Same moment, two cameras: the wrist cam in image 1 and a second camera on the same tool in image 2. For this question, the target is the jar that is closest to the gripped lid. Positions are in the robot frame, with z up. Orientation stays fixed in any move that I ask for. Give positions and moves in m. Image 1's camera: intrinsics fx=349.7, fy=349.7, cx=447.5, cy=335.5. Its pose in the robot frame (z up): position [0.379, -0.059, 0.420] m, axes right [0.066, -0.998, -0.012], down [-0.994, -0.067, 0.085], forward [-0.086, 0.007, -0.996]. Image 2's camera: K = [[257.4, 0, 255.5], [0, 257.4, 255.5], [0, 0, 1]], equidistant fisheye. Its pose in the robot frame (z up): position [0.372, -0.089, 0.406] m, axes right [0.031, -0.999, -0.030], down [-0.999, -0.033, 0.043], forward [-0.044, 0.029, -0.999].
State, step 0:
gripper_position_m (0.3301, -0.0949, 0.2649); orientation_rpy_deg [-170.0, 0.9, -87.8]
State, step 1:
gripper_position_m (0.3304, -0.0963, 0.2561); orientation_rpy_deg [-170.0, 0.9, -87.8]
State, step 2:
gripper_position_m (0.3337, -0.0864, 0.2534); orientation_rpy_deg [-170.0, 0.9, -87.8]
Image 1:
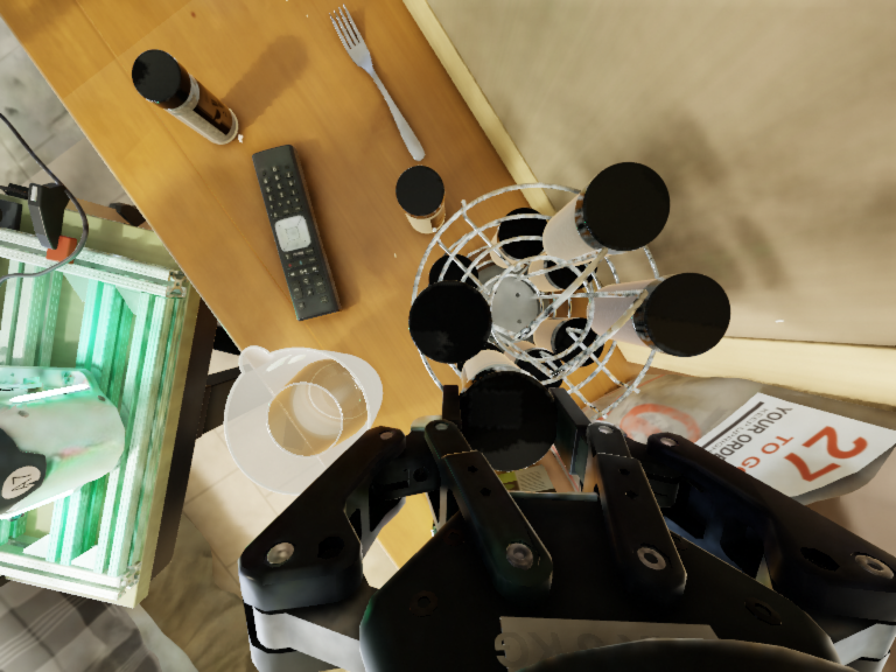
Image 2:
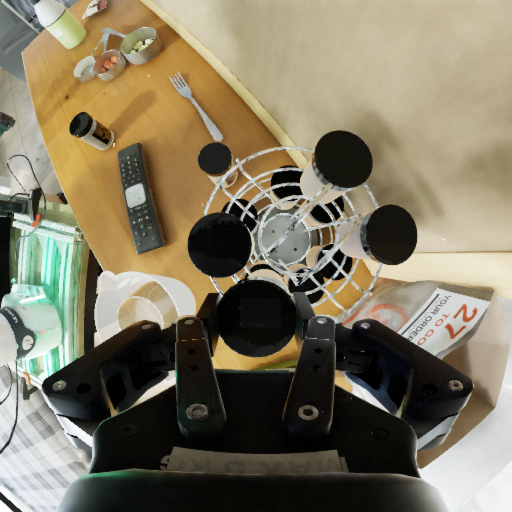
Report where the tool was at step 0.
(0.3301, -0.0949, 0.2649)
